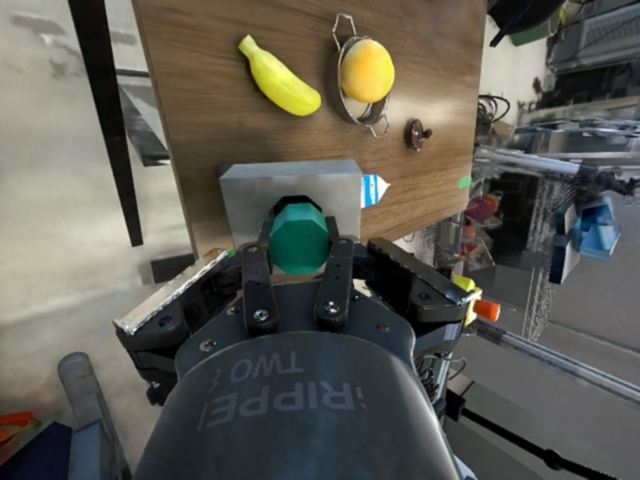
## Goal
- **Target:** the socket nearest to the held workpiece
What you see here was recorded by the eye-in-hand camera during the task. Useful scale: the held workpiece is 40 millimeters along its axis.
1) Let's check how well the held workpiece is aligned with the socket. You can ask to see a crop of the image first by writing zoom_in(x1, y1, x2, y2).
zoom_in(240, 180, 350, 290)
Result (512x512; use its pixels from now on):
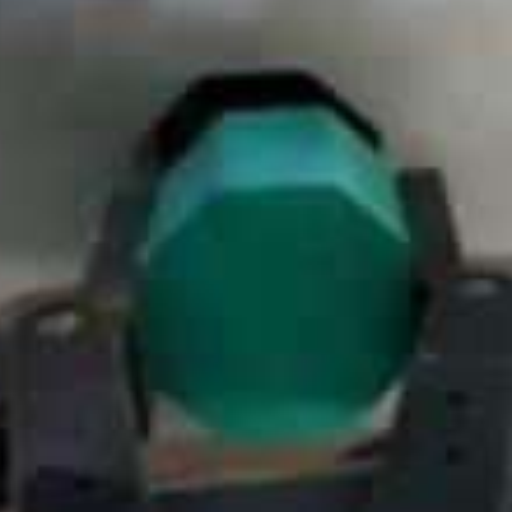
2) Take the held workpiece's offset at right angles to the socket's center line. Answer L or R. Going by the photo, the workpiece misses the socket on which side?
R
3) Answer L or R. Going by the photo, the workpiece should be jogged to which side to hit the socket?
L
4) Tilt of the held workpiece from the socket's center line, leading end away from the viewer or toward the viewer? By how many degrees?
6° away
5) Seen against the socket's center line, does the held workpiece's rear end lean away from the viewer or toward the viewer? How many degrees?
6° toward
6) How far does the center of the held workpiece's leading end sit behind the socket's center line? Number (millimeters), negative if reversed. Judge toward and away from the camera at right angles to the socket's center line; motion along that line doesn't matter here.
3.6
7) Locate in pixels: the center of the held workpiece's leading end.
(280, 219)
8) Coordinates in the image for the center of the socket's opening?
(261, 187)
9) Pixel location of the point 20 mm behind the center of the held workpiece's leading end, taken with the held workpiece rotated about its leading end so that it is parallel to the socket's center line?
(277, 278)
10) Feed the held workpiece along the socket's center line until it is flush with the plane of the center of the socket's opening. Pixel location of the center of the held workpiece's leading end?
(281, 209)
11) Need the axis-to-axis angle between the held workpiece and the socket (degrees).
6
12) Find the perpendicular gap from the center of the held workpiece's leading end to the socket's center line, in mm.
5.1
